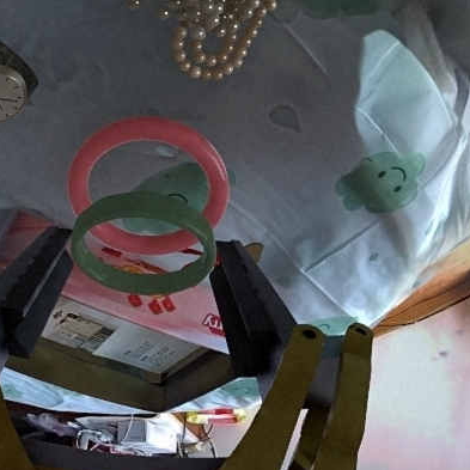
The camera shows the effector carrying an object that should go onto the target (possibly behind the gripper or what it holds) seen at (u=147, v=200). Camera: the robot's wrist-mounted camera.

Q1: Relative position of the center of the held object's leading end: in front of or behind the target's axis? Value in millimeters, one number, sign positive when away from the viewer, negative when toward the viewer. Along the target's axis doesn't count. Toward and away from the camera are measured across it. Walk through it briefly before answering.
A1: Leading end at [144, 240], target at [147, 200]
Gap along the axis ≈ 18.4 mm
Pushed straight on, it lands at [146, 216]
Its miss has a component of 16.1 px away from the viewer
Scale that way ≈ 1.52 px/mm
Offset = 16.1 / 1.52 = 10.6 mm
So: 10.6
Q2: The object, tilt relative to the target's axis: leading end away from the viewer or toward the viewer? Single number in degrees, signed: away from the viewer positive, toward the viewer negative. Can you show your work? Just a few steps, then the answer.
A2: If it were straight, the object would be seen about 43° from end-on
It's seen about 53° from end-on
Its rear end leans 53 - 43 = 10° away from the viewer, so its leading end points toward the viewer
So: -10
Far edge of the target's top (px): [142, 256]
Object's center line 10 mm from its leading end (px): [142, 257]
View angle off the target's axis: 36°
